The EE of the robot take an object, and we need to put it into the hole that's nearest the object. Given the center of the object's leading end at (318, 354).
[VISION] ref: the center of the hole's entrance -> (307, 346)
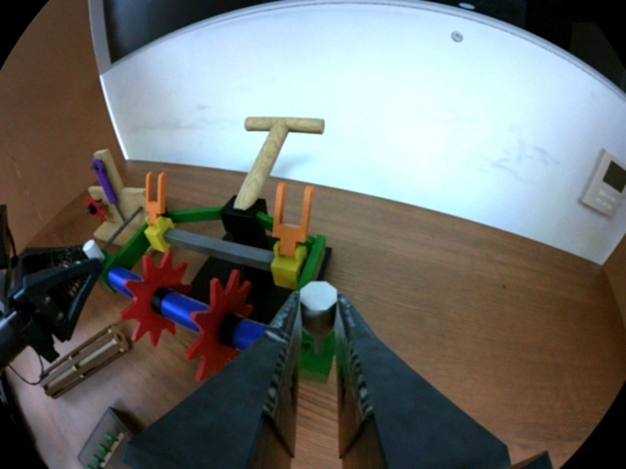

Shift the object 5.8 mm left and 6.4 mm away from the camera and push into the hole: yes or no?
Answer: No. Tilt the object's tail end 6.1° toward the camera, pivoting on its bottom. Then make that move, and guide it straight in.
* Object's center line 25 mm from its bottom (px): (318, 332)
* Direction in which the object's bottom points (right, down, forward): [0.01, 0.80, 0.60]
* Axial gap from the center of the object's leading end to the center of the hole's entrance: 3.5 mm
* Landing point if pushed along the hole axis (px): (318, 356)
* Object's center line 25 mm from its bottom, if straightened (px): (318, 337)
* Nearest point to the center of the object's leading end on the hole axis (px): (307, 344)
